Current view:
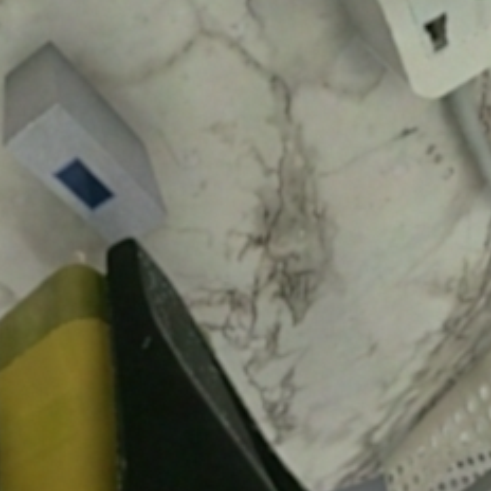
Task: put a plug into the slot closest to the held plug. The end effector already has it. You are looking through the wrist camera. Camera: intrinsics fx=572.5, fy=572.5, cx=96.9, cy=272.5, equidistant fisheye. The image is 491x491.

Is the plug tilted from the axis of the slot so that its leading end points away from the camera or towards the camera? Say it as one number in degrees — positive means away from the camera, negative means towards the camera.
-1
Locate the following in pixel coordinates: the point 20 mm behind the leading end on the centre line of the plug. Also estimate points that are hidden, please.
(108, 342)
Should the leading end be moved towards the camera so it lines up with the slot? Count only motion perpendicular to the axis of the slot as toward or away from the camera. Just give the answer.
yes
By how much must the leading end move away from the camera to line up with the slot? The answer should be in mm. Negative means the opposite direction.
-2
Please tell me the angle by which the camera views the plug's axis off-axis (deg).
48°
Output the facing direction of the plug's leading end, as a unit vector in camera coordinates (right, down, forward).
[-0.12, -0.74, 0.66]
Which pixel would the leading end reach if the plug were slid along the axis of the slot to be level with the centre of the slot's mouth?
(83, 191)
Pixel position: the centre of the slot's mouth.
(85, 185)
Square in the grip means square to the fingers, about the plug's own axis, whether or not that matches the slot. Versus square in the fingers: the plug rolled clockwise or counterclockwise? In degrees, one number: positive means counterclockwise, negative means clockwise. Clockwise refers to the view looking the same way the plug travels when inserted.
9
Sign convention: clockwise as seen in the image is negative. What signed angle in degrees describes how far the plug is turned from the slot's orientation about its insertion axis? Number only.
10
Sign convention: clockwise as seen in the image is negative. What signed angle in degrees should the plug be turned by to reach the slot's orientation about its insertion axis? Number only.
-10
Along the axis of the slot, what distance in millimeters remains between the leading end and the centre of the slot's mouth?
27 mm
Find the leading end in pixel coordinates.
(95, 267)
